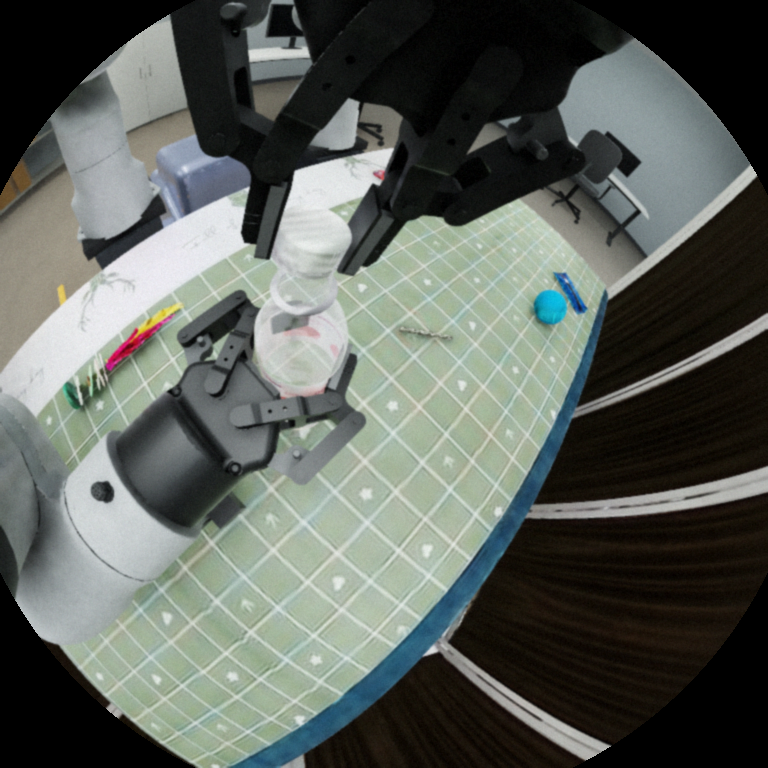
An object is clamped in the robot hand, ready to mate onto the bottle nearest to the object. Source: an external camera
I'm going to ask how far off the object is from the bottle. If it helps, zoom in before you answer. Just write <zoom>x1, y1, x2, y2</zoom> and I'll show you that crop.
<zoom>210, 220, 350, 360</zoom>
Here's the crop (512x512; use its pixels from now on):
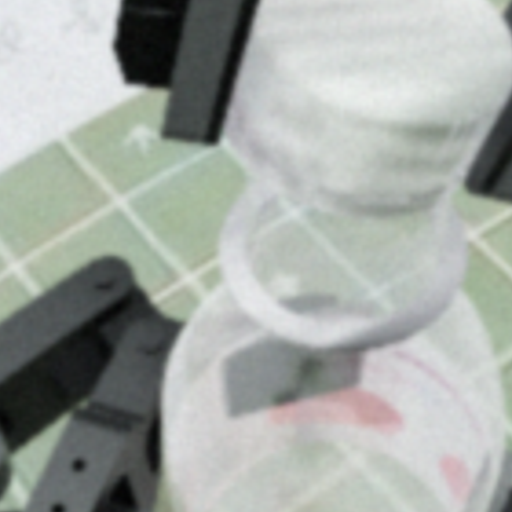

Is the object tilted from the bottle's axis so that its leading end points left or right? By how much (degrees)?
left, 12°

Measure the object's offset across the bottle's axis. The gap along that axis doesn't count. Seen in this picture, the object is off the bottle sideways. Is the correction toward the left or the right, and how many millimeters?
Toward the right, 0.7 mm

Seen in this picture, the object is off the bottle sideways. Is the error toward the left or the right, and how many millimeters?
Toward the left, 0.7 mm

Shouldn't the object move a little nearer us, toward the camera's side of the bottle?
Yes
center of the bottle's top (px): (344, 242)
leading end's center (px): (349, 120)
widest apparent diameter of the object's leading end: 258 px
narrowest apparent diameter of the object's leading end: 175 px
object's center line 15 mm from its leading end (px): (388, 28)
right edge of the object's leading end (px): (471, 149)
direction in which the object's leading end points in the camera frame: [-0.47, 0.36, 0.81]
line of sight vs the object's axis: 48°
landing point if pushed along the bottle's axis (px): (339, 225)
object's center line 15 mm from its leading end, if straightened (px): (359, 25)
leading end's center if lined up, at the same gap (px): (353, 138)
